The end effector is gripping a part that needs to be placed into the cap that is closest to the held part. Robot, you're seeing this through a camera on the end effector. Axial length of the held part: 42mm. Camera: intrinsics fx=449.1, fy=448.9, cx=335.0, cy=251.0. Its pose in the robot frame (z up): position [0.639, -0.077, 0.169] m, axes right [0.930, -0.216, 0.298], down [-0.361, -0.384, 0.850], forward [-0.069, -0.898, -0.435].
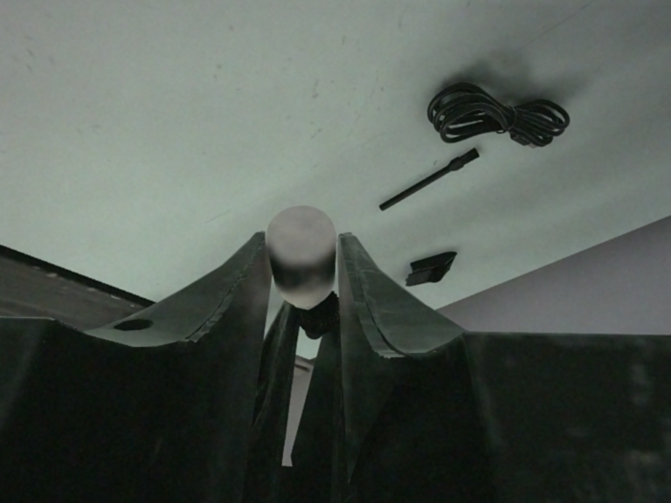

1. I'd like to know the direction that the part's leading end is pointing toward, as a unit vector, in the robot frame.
[-0.26, -0.96, 0.04]
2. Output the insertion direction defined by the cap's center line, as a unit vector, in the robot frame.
[-0.38, -0.92, 0.11]
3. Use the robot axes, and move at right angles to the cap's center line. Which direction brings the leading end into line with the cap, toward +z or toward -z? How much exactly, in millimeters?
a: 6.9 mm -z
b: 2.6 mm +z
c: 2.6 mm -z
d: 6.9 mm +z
b
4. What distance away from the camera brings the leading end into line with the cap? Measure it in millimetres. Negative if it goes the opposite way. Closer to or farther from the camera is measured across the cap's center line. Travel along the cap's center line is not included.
-0.4
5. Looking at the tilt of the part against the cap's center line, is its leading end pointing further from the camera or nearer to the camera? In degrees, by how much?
7.0° further
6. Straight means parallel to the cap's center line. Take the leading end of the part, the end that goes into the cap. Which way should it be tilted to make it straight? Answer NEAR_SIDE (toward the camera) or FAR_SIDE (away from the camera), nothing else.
NEAR_SIDE
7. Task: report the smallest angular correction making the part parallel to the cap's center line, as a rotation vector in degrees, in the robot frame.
[-4, 1, -8]
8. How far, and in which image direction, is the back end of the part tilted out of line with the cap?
5.1° to the left
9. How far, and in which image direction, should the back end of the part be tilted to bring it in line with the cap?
5.1° to the right
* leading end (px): x=306, y=294
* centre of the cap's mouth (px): x=319, y=302
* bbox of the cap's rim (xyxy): [300, 287, 337, 319]
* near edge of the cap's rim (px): x=316, y=319
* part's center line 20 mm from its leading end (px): x=303, y=268
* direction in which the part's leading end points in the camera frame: [-0.02, 0.50, 0.87]
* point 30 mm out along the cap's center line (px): x=328, y=254
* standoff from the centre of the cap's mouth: 3.7 mm
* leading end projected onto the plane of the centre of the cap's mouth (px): x=305, y=299
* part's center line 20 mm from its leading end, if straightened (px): x=310, y=262
